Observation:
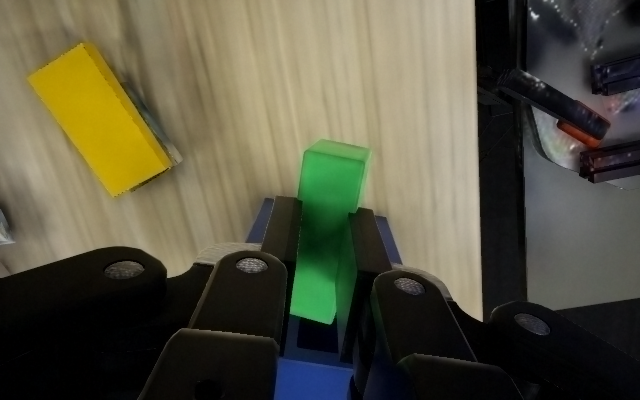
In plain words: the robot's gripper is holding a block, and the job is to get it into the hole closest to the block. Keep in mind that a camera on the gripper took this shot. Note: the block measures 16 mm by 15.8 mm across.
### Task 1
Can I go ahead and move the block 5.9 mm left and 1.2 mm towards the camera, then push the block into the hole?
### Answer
Not yet. That move goes the wrong way. Roll the block 12.6° counterclockwise, as seen from its tail end. Shift the block 5.9 mm right and 1.2 mm towards the camera. Then push it straight in.
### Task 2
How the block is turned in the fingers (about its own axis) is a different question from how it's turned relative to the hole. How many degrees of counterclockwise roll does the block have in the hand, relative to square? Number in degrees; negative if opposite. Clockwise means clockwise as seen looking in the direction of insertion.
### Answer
-14.1
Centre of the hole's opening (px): (325, 333)
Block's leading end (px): (311, 305)
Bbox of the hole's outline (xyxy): [296, 312, 354, 356]
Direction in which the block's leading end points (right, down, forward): [-0.16, 0.93, 0.33]
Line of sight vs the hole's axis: 52.5°
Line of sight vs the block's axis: 55.9°
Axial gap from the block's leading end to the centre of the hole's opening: 8.0 mm
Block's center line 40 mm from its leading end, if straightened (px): (334, 181)
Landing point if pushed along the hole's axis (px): (307, 326)
